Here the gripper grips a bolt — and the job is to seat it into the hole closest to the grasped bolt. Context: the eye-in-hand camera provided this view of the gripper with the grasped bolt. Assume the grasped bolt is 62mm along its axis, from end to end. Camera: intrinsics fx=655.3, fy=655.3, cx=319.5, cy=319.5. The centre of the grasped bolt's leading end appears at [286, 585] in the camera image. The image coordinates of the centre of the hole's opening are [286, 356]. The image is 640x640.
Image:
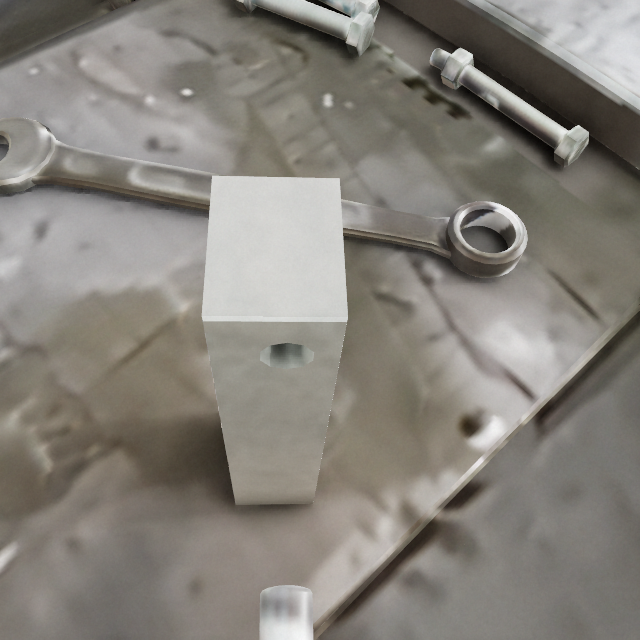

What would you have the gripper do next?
Swing the bolt's back end 5 deg to the near side, pivoting on its leading end. Shift the bolt 6.6 mm to the near side. Then guide it straight in.
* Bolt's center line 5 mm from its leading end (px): [286, 631]
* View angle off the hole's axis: 62 deg
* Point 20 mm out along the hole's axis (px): [287, 506]
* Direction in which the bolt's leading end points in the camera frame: [-0.02, -0.90, 0.44]
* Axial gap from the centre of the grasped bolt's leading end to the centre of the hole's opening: 27.6 mm
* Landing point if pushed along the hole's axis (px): [285, 378]
